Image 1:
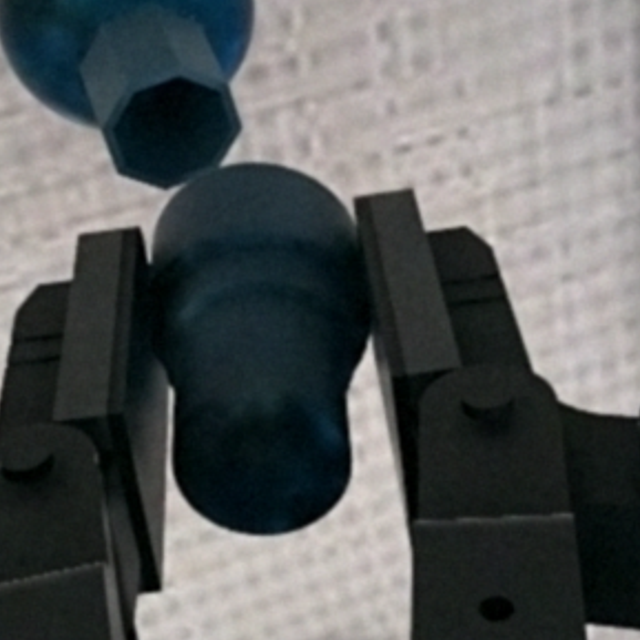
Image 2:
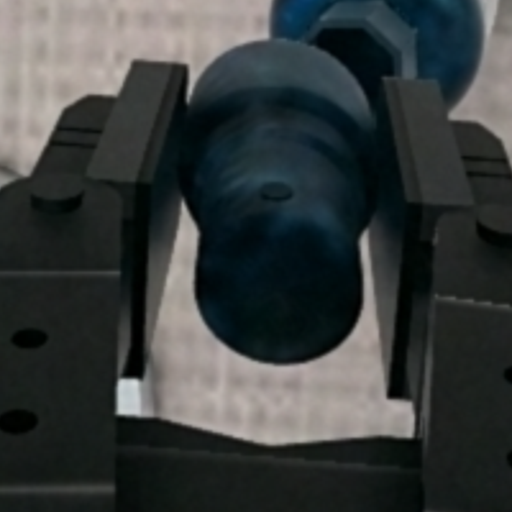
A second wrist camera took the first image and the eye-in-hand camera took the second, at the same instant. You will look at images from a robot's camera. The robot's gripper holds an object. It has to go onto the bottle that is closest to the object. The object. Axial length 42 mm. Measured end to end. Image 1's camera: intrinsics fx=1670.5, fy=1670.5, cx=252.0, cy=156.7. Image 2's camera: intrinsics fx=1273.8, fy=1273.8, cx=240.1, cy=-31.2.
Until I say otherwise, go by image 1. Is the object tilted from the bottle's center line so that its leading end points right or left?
Right
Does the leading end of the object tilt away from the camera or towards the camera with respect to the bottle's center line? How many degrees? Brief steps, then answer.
Leading end at [256, 249]
30 mm back along its center line: [268, 400]
If it were straight, that would be at [328, 416]
The difference has a component of 32.4 px towards the camera
At about 7.13 px/mm, that's 32.4 / 7.13 = 4.5 mm
Its back end leans asin(4.5 / 30) = 9° that way, so its leading end points away from the camera
Final answer: Away, 9°
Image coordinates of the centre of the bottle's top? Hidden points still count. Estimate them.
[172, 129]
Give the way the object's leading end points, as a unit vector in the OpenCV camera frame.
[-0.04, -0.46, 0.89]
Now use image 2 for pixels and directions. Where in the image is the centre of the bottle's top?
[344, 77]
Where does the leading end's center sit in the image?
[279, 123]
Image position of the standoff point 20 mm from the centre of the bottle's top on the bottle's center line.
[321, 110]
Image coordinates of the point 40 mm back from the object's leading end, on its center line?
[268, 281]
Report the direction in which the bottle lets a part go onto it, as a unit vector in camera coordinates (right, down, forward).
[0.24, -0.15, 0.96]
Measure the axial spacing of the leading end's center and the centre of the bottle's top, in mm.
29.1 mm
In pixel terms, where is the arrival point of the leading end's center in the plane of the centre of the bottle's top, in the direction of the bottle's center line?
[319, 72]
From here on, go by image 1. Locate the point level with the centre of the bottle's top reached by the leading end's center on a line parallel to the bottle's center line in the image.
[202, 123]
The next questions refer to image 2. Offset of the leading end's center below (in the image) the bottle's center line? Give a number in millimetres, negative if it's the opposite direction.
-0.4
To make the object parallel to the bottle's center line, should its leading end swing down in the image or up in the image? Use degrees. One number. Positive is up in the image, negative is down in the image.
-8
